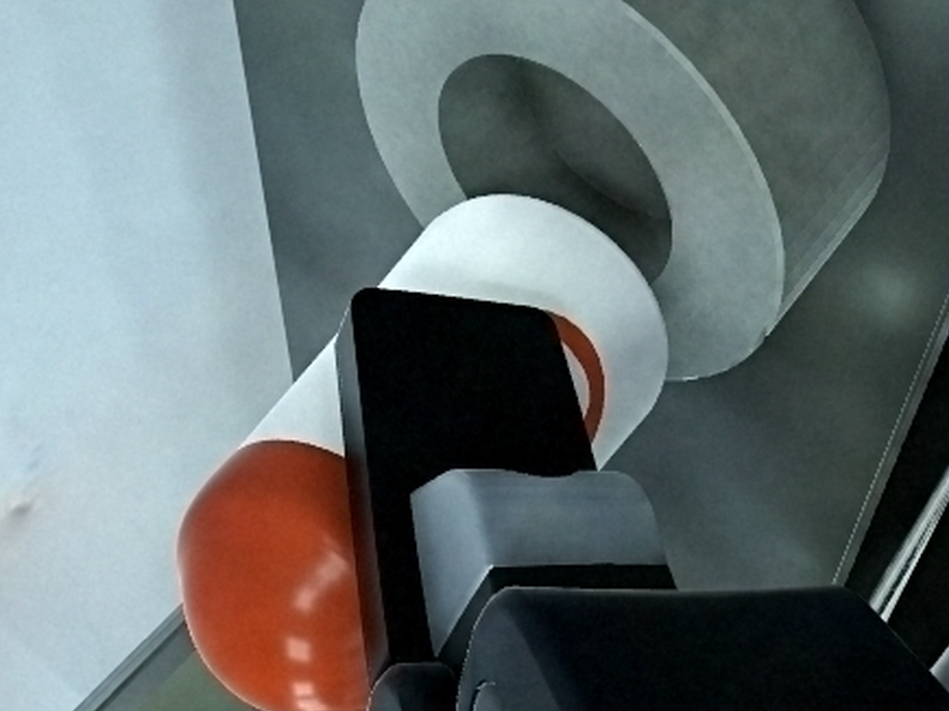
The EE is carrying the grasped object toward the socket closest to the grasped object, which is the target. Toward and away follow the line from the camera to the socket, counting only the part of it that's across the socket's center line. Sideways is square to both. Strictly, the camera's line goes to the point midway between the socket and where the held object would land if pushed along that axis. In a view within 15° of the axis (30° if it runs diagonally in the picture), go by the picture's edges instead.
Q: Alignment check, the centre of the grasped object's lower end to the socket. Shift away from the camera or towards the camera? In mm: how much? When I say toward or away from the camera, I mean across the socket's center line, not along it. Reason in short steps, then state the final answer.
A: Leading end at [540, 315], socket at [549, 179]
Gap along the axis ≈ 10.1 mm
Pushed straight in, it lands at [587, 266]
Its miss has a component of 34.9 px away from the camera
Scale that way ≈ 4.4 px/mm
Offset = 34.9 / 4.4 = 7.9 mm
=> towards, 7.9 mm

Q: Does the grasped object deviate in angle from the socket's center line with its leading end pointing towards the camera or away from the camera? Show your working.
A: If it were straight, the grasped object would be seen about 59° from end-on
It's seen about 43° from end-on
Its rear end leans 59 - 43 = 16° towards the camera, so its leading end points away from the camera
=> away

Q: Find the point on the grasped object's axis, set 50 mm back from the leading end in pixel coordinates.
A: [308, 591]

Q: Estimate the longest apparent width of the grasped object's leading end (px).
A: 282 px

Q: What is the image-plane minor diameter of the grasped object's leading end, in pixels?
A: 207 px

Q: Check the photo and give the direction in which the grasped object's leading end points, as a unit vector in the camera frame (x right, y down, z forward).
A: [0.42, -0.43, 0.80]

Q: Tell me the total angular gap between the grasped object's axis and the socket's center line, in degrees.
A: 16 degrees
